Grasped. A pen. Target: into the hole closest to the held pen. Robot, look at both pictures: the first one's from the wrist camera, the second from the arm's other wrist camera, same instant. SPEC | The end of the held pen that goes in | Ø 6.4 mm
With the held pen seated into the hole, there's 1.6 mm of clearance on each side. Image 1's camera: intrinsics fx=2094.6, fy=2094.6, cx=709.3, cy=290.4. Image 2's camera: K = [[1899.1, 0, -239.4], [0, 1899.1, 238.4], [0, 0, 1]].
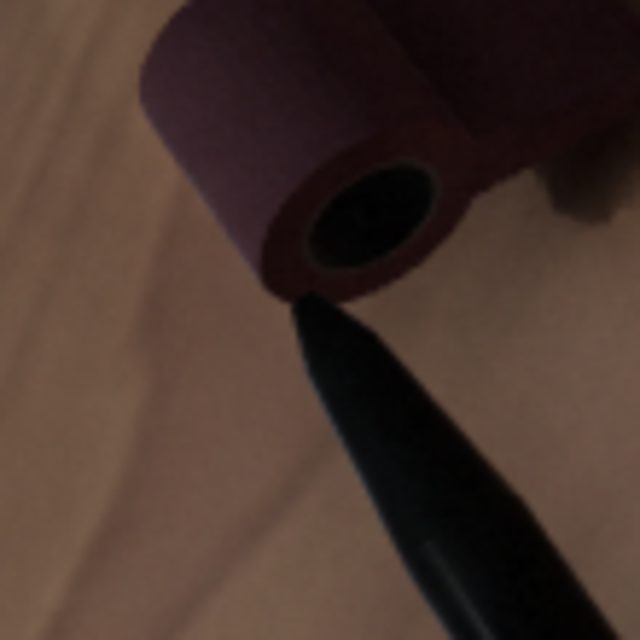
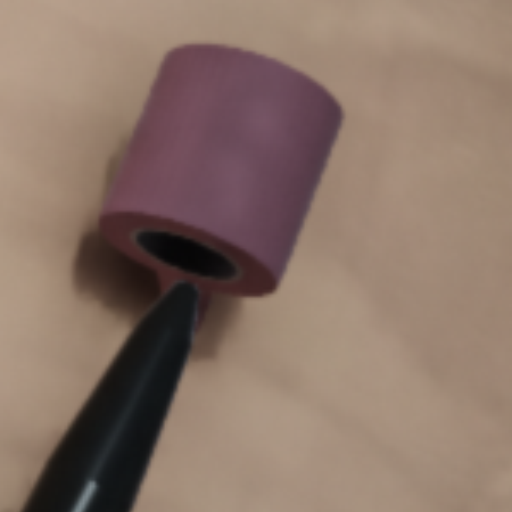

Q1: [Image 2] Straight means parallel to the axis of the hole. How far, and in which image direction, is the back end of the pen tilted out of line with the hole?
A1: 4° to the left
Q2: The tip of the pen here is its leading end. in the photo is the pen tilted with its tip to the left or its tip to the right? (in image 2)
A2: right
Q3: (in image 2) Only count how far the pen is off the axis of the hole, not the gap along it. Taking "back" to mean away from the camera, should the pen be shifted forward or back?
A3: back
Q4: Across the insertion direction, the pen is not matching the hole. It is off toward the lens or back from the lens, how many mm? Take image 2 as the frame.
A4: Toward the lens, 8 mm.
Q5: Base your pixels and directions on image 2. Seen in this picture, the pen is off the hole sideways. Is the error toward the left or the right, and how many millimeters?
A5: Toward the right, 1 mm
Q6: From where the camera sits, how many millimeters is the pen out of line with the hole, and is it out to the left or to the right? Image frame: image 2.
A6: 1 mm, to the right
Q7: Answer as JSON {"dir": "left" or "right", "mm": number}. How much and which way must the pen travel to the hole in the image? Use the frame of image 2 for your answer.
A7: {"dir": "left", "mm": 1}
